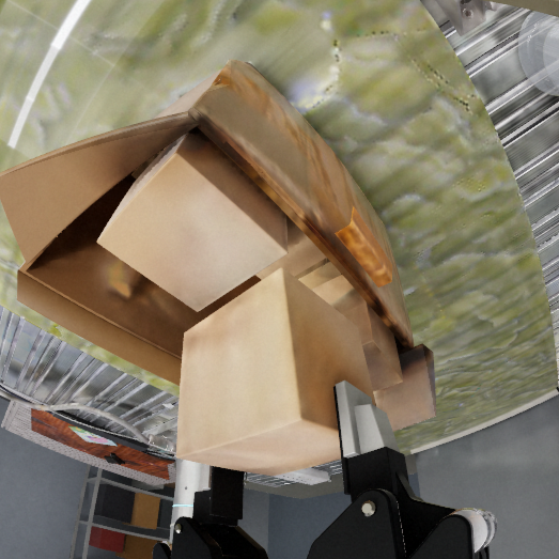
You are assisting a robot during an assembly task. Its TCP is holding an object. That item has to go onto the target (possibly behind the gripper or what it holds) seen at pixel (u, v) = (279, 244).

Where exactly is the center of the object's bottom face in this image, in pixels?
(272, 329)

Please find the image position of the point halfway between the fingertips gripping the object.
(281, 410)

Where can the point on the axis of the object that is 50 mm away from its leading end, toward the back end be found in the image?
(281, 438)

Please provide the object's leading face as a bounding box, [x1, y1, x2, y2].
[183, 264, 357, 372]

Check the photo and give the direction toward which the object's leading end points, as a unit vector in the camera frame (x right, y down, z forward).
[-0.05, -0.77, 0.63]

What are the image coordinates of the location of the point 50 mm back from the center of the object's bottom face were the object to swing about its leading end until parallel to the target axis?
(270, 437)

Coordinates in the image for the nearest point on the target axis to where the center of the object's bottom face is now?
(279, 339)

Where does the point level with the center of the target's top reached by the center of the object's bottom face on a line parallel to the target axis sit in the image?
(273, 234)

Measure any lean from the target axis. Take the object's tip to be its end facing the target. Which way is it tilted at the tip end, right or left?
left

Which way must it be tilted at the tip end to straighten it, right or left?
right

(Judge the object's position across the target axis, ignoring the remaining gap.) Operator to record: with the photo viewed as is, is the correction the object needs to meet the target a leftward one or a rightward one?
Rightward

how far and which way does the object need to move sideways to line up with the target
3.5 mm right

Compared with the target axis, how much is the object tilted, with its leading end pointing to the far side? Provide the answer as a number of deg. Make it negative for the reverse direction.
-3

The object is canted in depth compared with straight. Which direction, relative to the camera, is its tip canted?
Toward the camera

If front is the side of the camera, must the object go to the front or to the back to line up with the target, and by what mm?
To the back, 7.4 mm.

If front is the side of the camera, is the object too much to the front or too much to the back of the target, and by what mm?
Too much to the front, 7.4 mm.

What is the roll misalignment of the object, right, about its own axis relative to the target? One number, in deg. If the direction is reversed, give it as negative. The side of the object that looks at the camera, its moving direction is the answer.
-1

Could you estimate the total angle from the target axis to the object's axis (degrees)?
5 deg
